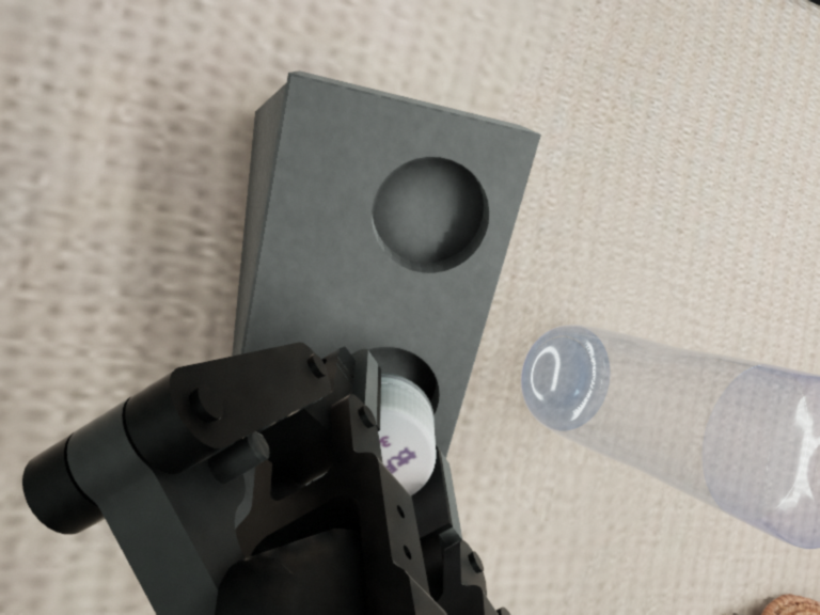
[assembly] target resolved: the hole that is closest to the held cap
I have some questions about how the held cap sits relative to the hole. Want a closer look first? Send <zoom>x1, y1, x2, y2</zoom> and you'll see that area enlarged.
<zoom>290, 300, 510, 520</zoom>
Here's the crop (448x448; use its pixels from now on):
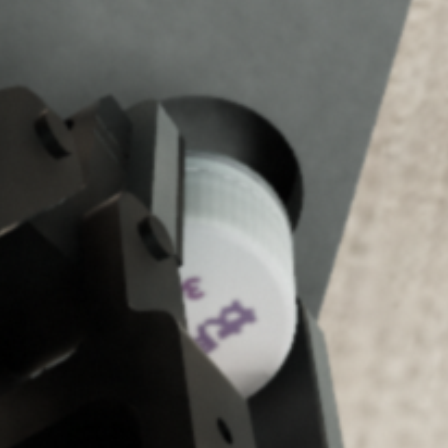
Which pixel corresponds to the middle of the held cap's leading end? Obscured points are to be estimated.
(182, 247)
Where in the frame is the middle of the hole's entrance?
(193, 196)
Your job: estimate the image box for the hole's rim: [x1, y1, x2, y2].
[83, 95, 303, 292]
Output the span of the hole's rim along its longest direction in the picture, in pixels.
220
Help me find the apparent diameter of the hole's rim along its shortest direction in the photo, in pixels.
196
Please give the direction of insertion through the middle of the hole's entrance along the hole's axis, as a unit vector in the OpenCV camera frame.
[-0.05, -0.34, 0.94]
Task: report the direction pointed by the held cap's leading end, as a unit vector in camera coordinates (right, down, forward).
[-0.04, -0.35, 0.94]
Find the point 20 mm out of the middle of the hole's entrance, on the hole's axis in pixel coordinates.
(196, 261)
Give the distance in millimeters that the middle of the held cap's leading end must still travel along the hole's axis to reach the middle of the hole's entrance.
21.7 mm
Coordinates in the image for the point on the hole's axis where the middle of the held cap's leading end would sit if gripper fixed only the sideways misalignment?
(196, 267)
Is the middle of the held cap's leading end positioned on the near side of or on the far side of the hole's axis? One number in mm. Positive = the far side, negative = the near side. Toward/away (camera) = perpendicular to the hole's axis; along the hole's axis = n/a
-3.4
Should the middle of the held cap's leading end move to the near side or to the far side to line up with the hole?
Far side
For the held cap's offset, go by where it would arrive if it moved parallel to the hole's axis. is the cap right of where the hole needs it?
no
